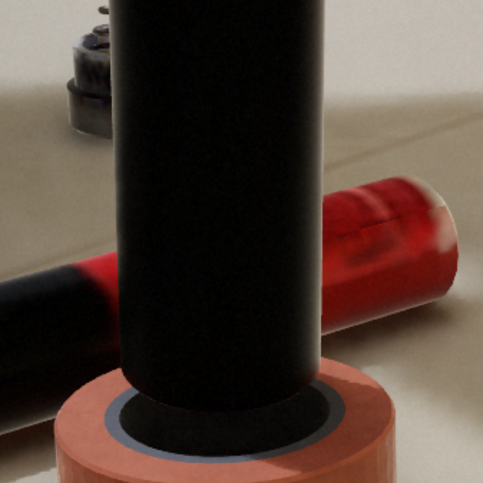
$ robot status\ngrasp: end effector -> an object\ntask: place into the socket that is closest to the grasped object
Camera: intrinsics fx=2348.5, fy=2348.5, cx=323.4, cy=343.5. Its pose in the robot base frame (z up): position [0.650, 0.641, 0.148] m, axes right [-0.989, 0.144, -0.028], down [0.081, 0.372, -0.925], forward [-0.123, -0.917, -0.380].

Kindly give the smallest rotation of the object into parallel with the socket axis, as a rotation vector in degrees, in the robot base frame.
[6, 1, 0]

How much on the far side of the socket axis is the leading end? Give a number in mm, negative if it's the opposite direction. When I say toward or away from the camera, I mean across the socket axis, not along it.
+5.1

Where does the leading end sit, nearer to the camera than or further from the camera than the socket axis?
further

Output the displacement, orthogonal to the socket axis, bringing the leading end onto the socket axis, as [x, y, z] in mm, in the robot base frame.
[0.2, 5.1, 0.0]

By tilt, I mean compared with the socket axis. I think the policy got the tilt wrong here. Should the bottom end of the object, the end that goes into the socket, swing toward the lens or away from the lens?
toward

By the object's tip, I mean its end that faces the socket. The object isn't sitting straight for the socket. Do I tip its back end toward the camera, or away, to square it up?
Away

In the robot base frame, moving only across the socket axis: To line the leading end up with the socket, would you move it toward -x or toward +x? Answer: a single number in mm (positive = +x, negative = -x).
+0.2

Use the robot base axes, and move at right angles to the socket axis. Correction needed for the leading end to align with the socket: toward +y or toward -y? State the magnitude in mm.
+y, 5.1 mm

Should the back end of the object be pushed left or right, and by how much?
Left, 2°

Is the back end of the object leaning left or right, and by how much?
Right, 2°
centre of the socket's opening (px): (224, 412)
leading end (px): (220, 364)
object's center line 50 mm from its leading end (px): (217, 22)
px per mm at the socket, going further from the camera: 3.0
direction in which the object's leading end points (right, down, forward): [-0.01, 0.88, 0.48]
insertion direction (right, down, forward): [0.03, 0.92, 0.38]
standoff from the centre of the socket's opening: 4.9 mm
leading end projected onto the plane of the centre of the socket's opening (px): (222, 397)
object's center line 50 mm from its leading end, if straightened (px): (203, 10)
